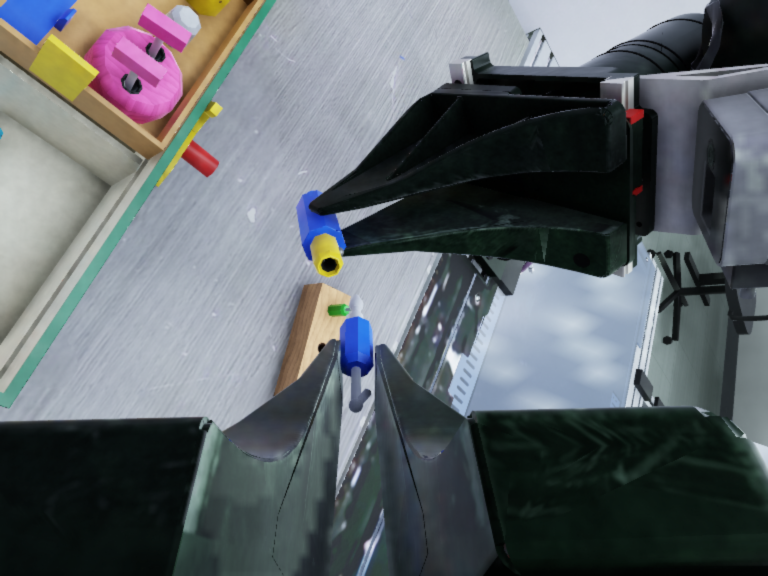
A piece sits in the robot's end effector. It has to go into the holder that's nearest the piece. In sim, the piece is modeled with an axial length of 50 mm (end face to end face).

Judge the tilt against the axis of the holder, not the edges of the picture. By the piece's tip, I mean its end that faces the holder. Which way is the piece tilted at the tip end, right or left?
Right
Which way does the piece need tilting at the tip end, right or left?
Left
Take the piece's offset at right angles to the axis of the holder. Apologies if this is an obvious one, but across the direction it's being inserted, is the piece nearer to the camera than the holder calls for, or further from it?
nearer
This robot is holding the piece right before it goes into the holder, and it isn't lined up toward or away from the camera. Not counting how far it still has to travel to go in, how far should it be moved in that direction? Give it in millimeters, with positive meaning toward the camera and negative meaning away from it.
-6.2 mm
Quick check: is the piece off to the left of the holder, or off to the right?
It's off to the right.
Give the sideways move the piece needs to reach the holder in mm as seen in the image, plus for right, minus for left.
-7.1 mm
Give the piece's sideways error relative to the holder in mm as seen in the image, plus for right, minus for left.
+7.1 mm
